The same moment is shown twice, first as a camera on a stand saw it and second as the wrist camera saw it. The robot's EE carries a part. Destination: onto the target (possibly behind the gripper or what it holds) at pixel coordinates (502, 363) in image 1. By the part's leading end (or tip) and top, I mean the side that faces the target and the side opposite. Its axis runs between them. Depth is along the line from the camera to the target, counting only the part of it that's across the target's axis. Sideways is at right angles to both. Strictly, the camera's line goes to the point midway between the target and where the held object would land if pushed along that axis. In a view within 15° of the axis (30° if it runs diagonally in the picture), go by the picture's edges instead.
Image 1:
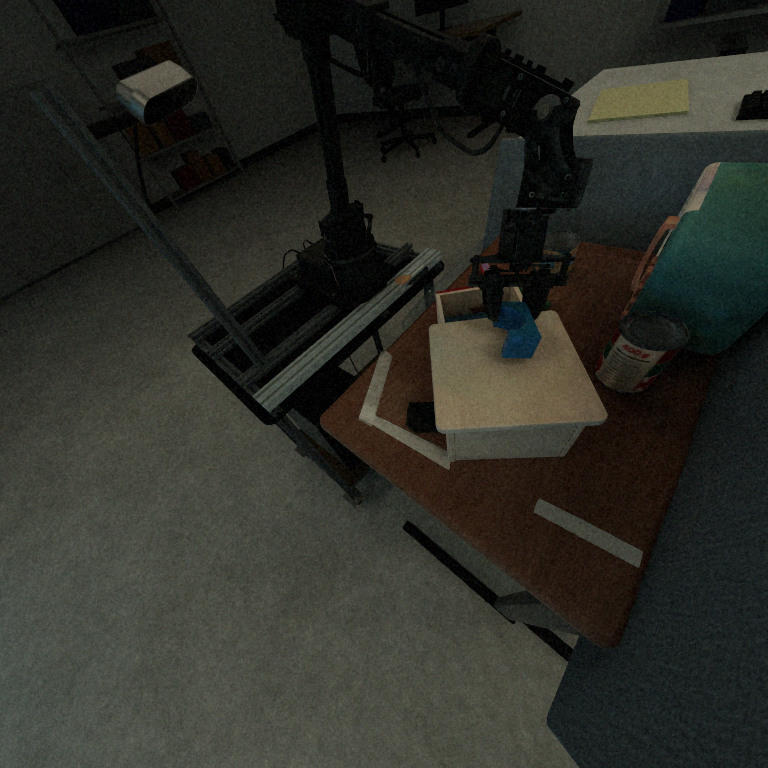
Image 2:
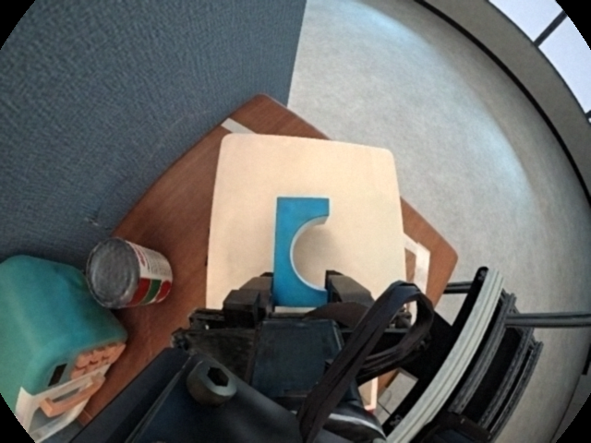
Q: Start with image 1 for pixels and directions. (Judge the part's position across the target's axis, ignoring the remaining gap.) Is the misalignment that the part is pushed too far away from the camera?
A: Yes

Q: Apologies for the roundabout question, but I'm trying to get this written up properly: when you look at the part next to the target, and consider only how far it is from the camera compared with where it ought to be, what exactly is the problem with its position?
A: It's too far from the camera

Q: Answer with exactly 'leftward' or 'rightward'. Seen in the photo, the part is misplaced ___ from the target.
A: rightward

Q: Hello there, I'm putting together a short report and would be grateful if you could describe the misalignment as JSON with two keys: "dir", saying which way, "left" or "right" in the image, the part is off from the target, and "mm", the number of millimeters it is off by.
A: {"dir": "right", "mm": 3.3}

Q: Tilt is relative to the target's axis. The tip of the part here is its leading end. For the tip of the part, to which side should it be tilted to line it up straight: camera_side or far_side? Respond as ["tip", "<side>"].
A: ["tip", "far_side"]

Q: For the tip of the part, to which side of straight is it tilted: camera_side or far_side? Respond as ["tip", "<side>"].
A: ["tip", "camera_side"]

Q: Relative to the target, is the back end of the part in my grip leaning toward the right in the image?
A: Yes
